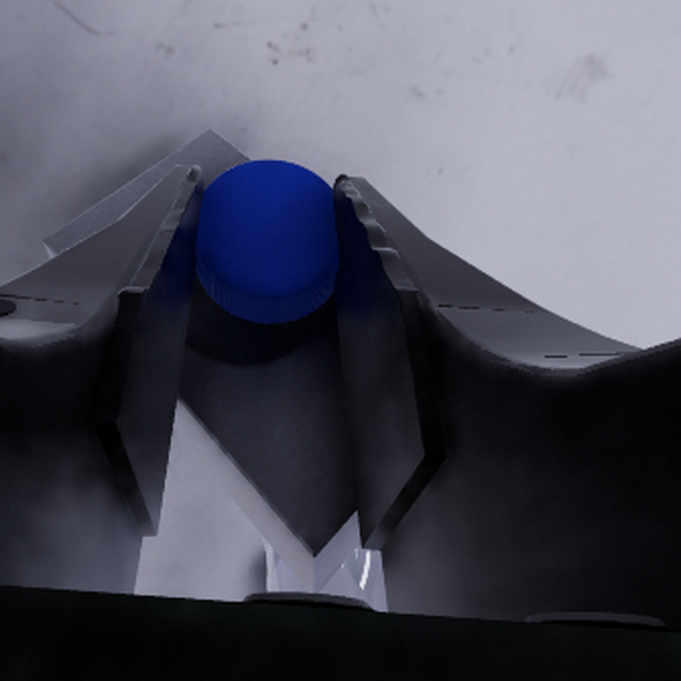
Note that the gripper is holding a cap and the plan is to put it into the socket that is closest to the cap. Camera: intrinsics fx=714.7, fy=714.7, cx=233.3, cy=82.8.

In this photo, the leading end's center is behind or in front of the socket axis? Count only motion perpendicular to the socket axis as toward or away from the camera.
Behind
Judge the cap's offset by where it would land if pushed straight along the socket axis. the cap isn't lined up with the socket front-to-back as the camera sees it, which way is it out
back, away from the camera
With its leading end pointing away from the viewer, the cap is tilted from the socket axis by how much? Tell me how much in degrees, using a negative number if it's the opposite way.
+8.0
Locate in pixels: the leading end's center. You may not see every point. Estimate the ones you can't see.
[268, 251]
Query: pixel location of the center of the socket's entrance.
[245, 287]
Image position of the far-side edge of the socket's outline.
[241, 221]
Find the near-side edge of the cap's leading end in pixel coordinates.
[275, 324]
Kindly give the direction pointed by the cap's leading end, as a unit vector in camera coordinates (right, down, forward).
[0.00, 0.65, 0.76]
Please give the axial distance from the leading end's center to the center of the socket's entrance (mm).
4 mm
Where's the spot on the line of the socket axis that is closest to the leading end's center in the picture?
[244, 276]
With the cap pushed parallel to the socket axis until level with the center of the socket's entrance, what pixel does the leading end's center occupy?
[269, 262]
